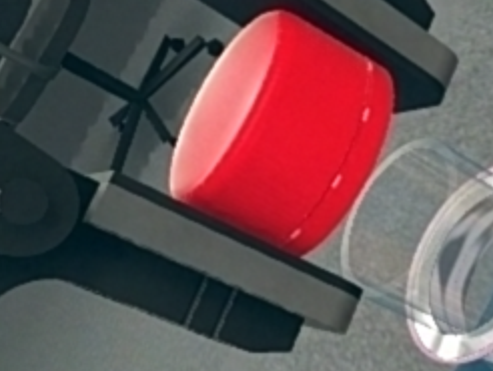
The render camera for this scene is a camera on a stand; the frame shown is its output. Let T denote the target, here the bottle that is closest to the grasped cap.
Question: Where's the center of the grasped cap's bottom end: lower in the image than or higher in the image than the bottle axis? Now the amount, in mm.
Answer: 2.1 mm higher
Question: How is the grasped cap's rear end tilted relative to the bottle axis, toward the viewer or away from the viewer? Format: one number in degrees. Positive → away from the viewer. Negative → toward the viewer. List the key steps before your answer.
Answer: If it were straight, the grasped cap would be seen about 64° from end-on
It's seen about 69° from end-on
Its rear end leans 69 - 64 = 5° away from the viewer, so its leading end points toward the viewer
Answer: 5
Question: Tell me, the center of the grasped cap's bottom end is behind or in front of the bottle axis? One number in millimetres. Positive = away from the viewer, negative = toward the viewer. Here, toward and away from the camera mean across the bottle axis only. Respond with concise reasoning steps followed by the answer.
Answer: Leading end at (328, 162), bottle at (395, 216)
Gap along the axis ≈ 9.8 mm
Pushed straight on, it lands at (381, 191)
Its miss has a component of 24.1 px away from the viewer
Scale that way ≈ 3.55 px/mm
Offset = 24.1 / 3.55 = 6.8 mm
Answer: 6.8
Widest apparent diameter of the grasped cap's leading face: 217 px
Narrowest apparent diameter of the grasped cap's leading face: 79 px
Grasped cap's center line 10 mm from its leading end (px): (266, 128)
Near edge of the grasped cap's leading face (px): (367, 182)
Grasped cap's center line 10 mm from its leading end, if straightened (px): (269, 128)
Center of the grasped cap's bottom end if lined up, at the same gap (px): (341, 186)
